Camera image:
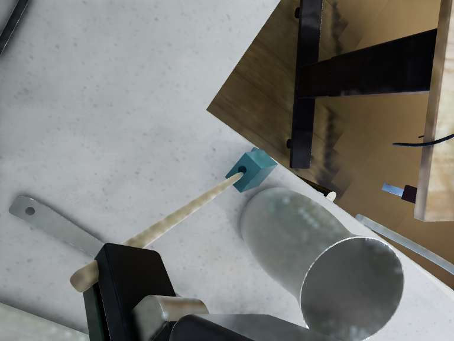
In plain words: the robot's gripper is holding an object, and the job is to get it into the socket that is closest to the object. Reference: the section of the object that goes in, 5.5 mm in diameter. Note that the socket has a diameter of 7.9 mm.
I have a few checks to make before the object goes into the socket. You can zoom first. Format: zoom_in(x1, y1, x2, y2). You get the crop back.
zoom_in(200, 130, 300, 230)
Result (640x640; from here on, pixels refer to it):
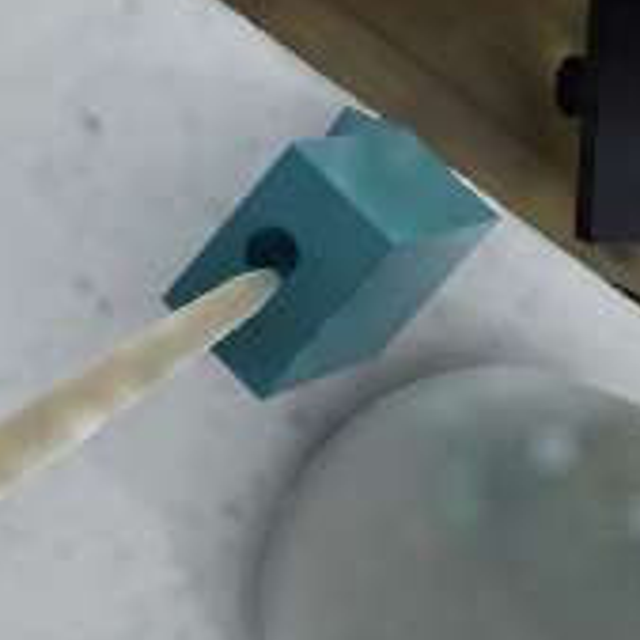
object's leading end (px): (271, 277)
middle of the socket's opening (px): (271, 254)
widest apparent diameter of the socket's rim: 59 px
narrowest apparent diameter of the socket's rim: 54 px
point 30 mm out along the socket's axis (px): (177, 275)
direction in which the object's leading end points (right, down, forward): [0.27, -0.14, 0.95]
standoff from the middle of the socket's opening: 2.1 mm
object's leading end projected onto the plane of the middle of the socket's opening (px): (276, 276)
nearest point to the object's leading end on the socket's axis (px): (265, 255)
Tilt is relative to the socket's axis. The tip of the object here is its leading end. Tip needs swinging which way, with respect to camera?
Toward the camera.
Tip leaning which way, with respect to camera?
Away from the camera.
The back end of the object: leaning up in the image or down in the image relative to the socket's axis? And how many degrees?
down, 5 degrees
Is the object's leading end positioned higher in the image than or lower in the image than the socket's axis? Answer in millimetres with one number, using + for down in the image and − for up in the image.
3.0
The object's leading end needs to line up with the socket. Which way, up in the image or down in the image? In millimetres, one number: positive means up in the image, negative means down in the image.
3.0
